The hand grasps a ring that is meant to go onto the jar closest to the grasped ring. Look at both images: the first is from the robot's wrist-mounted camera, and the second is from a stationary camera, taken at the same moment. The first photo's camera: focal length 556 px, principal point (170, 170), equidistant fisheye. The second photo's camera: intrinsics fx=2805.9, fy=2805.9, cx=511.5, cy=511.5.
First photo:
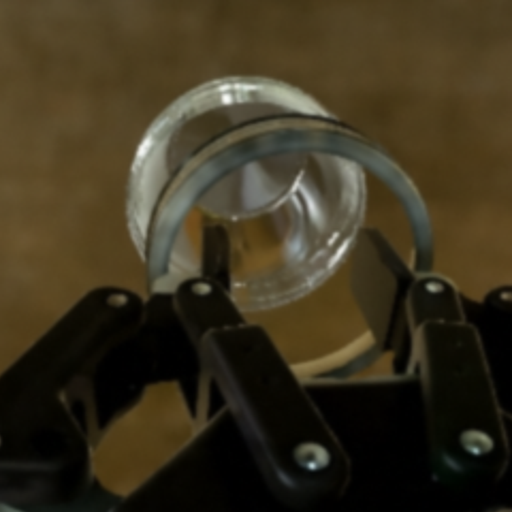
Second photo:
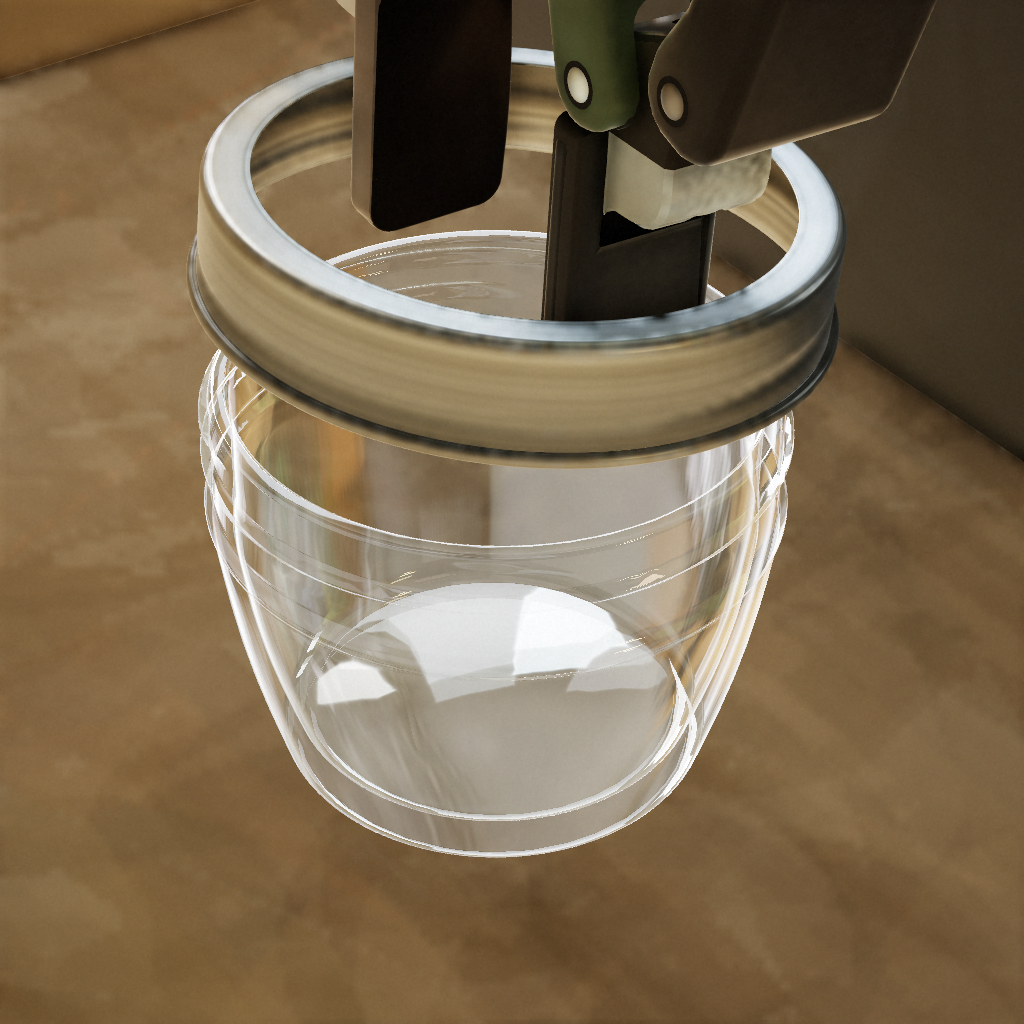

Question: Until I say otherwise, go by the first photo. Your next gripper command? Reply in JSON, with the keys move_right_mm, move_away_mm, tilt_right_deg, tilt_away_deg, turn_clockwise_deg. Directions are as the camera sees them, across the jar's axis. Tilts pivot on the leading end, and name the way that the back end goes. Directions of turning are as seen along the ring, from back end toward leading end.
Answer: {"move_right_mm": -8.3, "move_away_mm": -7.2, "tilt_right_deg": -2, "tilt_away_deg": 5, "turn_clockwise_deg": 0}
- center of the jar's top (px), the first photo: (249, 211)
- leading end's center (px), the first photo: (287, 253)
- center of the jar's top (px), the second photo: (497, 378)
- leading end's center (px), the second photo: (513, 292)
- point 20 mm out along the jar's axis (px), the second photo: (498, 259)
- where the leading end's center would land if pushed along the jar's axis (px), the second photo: (511, 422)
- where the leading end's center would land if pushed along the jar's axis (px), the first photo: (277, 223)
